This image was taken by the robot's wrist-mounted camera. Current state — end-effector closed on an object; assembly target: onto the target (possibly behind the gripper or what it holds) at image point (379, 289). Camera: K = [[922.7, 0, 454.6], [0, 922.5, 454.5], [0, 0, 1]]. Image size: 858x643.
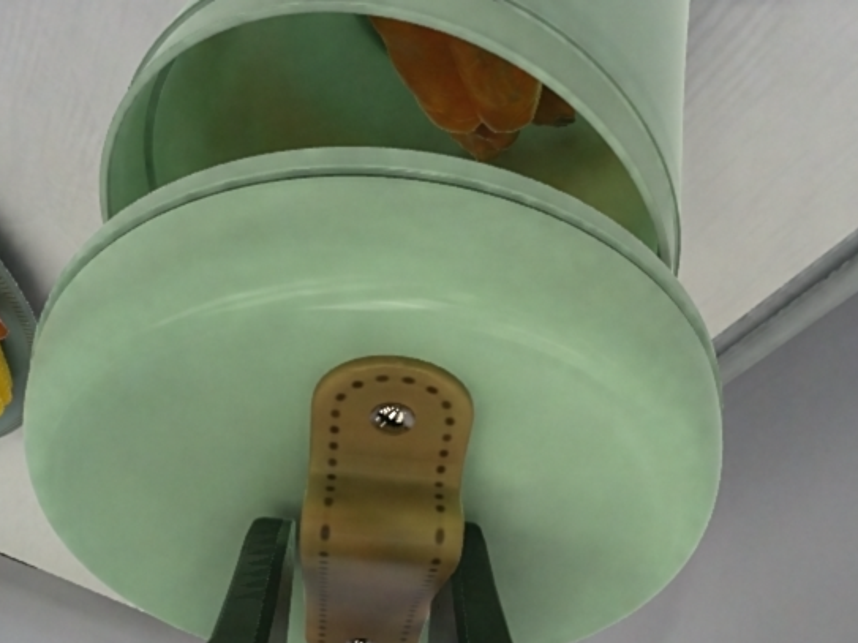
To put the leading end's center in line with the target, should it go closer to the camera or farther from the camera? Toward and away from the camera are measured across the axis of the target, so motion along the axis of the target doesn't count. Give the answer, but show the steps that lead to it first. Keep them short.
Leading end at (383,431), target at (379,289)
Gap along the axis ≈ 25.4 mm
Pushed straight on, it lands at (414,329)
Its miss has a component of 26.3 px farther from the camera
Scale that way ≈ 3.88 px/mm
Offset = 26.3 / 3.88 = 6.8 mm
=> Closer

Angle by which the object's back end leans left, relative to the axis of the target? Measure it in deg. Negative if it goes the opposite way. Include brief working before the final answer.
Leading end at (383,431)
30 mm back along its center line: (371,584)
If it were straight, that would be at (338,581)
The difference has a component of 32.6 px right
At about 6.62 px/mm, that's 32.6 / 6.62 = 4.9 mm
Its back end leans asin(4.9 / 30) = 9° that way, so its leading end points left
=> -9

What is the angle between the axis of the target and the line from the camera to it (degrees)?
44
